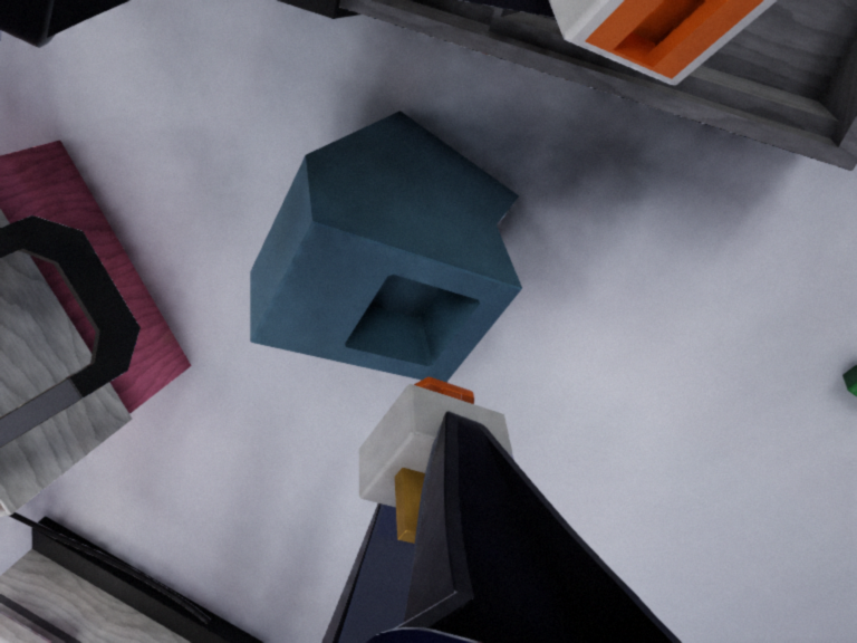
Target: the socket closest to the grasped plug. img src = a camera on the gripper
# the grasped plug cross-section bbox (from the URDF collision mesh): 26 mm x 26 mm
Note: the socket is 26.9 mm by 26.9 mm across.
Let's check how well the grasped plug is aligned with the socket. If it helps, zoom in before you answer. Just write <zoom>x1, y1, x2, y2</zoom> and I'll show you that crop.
<zoom>270, 200, 540, 470</zoom>
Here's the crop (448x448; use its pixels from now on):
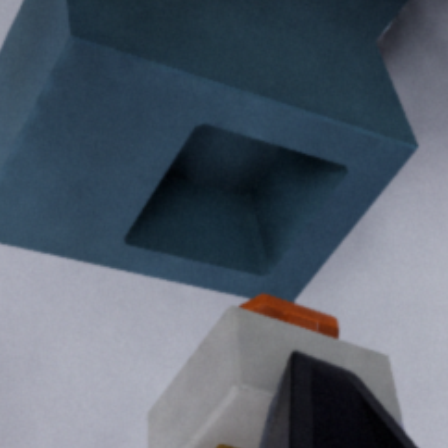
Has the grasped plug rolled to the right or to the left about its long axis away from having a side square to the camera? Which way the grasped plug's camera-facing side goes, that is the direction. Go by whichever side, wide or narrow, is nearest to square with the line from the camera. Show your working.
Across its leading end, its midline runs from (215, 333) to (310, 362)
Square to the camera, that would run from (208, 354) to (317, 342)
So it's rolled about 33° to the right
Answer: right
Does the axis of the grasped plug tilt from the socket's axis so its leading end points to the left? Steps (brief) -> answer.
Leading end at (263, 348)
10 mm back along its center line: (269, 403)
If it were straight, that would be at (276, 405)
The difference has a component of 6.6 px to the left
At about 7.15 px/mm, that's 6.6 / 7.15 = 0.9 mm
Its rear end leans asin(0.9 / 10) = 5° that way, so its leading end points to the right
Answer: no
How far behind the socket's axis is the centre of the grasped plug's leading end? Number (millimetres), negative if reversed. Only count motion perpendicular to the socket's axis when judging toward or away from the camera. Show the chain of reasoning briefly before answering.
Leading end at (263, 348), socket at (235, 205)
Gap along the axis ≈ 22.9 mm
Pushed straight in, it lands at (237, 234)
Its miss has a component of 28.9 px away from the viewer
Scale that way ≈ 4.28 px/mm
Offset = 28.9 / 4.28 = 6.8 mm
Answer: +6.8
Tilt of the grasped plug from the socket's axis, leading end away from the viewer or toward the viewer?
away
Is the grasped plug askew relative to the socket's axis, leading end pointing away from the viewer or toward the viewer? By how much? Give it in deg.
away, 5°
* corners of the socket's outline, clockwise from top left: (198, 121), (351, 167), (266, 277), (120, 243)
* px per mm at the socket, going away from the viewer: 4.4
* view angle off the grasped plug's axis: 50°
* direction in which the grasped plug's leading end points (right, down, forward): [-0.08, -0.67, 0.74]
